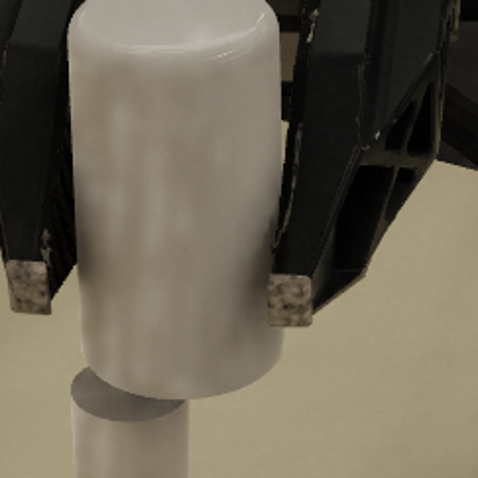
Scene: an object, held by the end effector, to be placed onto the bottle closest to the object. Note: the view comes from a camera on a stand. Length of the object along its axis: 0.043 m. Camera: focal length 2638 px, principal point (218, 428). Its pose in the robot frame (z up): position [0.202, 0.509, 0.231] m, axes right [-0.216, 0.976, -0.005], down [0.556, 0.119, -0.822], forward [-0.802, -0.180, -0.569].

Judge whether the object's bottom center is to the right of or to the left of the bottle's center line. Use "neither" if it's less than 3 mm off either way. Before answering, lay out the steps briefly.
Bottom at (183, 344), bottle at (130, 382)
Gap along the axis ≈ 7.5 mm
Pushed straight on, it lands at (184, 397)
Its miss has a component of 53.7 px to the right
Scale that way ≈ 8.36 px/mm
Offset = 53.7 / 8.36 = 6.4 mm
Answer: Right
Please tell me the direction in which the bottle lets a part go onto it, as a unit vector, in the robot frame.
[0.00, 0.00, -1.00]
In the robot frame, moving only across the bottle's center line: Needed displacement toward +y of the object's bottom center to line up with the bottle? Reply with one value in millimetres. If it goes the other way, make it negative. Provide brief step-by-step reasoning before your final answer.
Move to the right ≈ -6.4 mm, along [-0.25, 0.97, 0.00]
Move further from the camera ≈ 3.5 mm, along [-0.97, -0.25, 0.00]
y: -6.4 × 0.97 + 3.5 × -0.25 = -7.1 mm
Answer: -7.1
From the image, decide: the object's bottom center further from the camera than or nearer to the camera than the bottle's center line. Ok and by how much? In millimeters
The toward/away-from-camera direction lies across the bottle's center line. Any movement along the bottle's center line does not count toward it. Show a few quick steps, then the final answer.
Bottom at (183, 344), bottle at (130, 382)
Gap along the axis ≈ 7.5 mm
Pushed straight on, it lands at (184, 397)
Its miss has a component of 16.1 px nearer to the camera
Scale that way ≈ 4.65 px/mm
Offset = 16.1 / 4.65 = 3.5 mm
Answer: Nearer, 3.5 mm
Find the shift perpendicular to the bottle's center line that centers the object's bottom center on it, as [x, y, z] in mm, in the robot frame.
[-1.8, -7.1, 0.0]
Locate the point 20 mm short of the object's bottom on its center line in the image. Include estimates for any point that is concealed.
(178, 195)
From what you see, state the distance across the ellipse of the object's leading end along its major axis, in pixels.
204 px
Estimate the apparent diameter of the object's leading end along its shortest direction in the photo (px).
109 px
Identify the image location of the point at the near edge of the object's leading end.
(185, 401)
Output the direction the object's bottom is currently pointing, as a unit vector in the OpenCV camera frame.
[0.02, 0.83, 0.56]
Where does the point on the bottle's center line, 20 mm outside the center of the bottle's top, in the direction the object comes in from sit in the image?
(126, 238)
